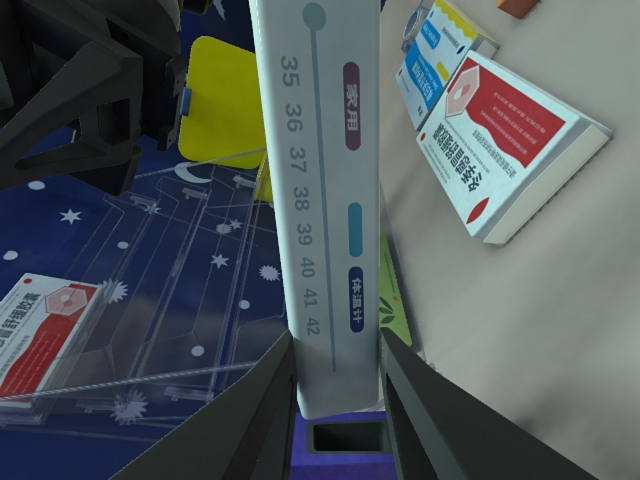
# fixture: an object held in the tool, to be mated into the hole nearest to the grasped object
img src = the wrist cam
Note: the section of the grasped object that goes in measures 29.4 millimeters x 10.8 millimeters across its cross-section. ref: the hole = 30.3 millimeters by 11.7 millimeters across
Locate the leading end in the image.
(339, 406)

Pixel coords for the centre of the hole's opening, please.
(349, 437)

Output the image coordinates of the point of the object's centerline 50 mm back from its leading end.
(332, 289)

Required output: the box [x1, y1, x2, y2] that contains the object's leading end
[302, 389, 376, 422]

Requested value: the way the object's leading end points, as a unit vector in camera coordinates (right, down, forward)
[0.06, 0.93, 0.35]

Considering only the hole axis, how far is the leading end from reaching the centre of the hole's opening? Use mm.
22 mm

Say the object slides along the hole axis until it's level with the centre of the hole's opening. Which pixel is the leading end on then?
(341, 437)

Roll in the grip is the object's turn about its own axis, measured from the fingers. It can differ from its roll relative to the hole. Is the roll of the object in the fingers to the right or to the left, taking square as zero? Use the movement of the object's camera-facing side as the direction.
right

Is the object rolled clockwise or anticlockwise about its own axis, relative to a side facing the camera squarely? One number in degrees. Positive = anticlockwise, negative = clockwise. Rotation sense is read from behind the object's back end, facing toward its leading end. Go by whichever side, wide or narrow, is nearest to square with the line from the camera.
14.2

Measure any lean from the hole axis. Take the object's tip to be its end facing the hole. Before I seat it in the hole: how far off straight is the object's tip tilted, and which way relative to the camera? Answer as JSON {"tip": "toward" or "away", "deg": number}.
{"tip": "toward", "deg": 10.4}

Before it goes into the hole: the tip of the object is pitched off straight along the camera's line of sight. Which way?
Toward the lens

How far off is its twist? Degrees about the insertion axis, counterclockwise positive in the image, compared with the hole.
+14.4

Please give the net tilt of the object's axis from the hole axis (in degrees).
10.4°
